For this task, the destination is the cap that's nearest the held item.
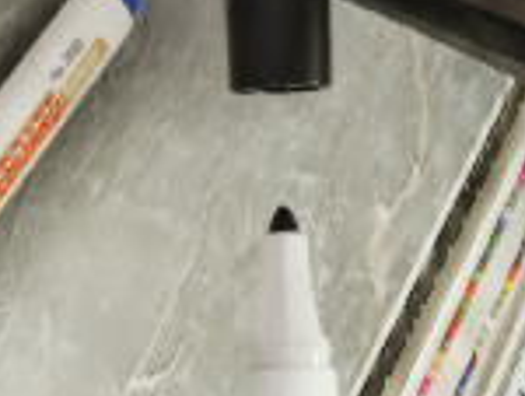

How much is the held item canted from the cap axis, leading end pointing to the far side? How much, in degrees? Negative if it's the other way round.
+23
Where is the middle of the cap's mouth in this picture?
x=280, y=90
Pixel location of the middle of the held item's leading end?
x=282, y=204
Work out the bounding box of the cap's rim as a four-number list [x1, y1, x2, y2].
[235, 86, 325, 94]
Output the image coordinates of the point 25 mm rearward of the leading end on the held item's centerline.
x=287, y=380
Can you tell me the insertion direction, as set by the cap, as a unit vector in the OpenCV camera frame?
[-0.04, -0.95, -0.31]
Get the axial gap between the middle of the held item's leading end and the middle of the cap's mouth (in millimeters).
15.3 mm
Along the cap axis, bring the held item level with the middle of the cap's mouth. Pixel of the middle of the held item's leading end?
x=279, y=90
